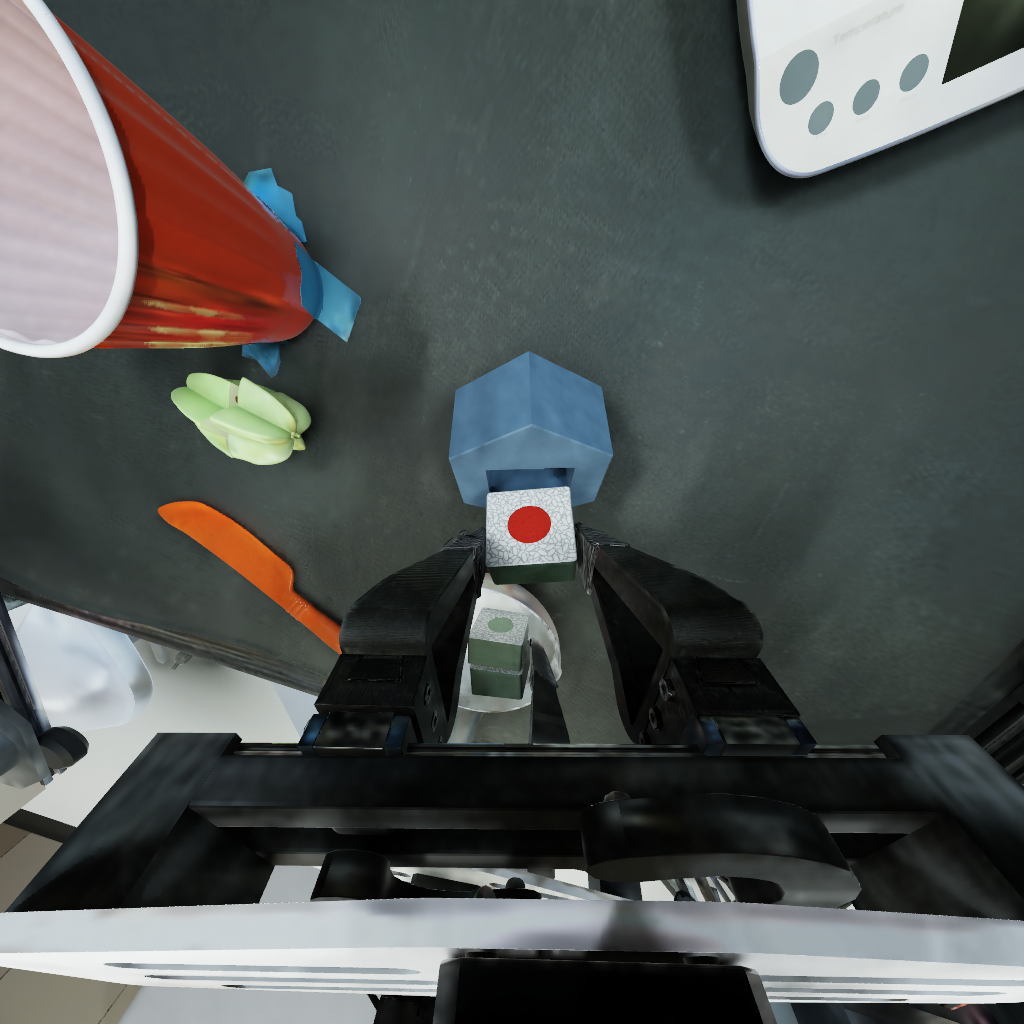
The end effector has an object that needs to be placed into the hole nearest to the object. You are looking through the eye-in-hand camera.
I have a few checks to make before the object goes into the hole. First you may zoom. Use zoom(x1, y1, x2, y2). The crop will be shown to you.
zoom(420, 410, 630, 620)
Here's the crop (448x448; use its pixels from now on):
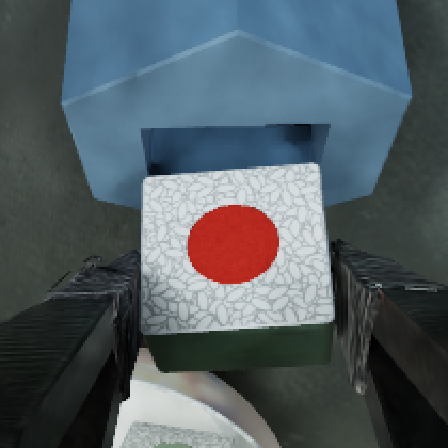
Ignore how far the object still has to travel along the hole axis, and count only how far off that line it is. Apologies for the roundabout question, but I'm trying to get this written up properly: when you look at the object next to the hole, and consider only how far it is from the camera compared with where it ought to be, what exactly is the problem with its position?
It's too far from the camera
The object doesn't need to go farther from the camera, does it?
No, it doesn't.
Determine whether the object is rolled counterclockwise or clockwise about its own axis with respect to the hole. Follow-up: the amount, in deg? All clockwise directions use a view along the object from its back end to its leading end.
Counterclockwise, 5 deg
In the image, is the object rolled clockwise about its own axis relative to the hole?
No
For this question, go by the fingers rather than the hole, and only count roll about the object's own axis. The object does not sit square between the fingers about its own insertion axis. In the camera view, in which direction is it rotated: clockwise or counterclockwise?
Counterclockwise
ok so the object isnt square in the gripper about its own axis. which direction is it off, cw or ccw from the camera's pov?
ccw
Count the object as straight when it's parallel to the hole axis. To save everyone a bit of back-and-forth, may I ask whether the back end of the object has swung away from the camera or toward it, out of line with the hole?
Toward
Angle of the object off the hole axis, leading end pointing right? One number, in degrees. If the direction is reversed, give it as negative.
0
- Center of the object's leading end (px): (233, 197)
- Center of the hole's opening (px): (233, 155)
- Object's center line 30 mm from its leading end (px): (237, 319)
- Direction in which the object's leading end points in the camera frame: [0.01, -0.83, 0.56]
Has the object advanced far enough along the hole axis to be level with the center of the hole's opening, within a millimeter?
No
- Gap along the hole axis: 8 mm
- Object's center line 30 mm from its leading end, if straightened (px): (237, 326)
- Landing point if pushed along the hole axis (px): (232, 167)
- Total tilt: 7 deg
